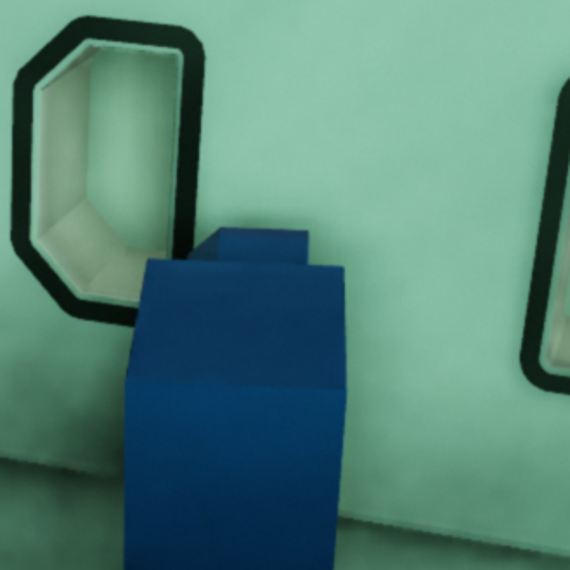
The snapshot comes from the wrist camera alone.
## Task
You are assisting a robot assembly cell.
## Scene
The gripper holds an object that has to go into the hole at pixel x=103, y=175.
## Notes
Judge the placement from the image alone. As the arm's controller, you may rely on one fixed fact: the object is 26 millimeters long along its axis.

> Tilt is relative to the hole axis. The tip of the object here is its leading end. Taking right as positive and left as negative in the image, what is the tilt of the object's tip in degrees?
-13°
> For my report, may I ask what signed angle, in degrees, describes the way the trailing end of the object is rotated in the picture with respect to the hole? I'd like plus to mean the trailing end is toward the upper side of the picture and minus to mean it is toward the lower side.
-6°
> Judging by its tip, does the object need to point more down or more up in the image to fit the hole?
down
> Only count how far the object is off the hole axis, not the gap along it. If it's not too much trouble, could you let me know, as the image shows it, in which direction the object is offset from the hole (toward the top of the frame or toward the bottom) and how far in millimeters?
Toward the bottom of the frame, 8 mm
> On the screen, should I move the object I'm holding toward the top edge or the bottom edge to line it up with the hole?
top
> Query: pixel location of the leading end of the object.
x=244, y=339
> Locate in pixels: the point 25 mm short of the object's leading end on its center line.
x=229, y=536
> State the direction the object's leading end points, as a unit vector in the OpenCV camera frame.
[0.10, -0.54, 0.83]
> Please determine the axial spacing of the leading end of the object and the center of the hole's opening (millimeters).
10 mm
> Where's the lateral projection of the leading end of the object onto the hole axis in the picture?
x=58, y=213
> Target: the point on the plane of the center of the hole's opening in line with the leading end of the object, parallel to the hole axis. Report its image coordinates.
x=277, y=294
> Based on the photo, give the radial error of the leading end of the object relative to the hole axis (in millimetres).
15 mm
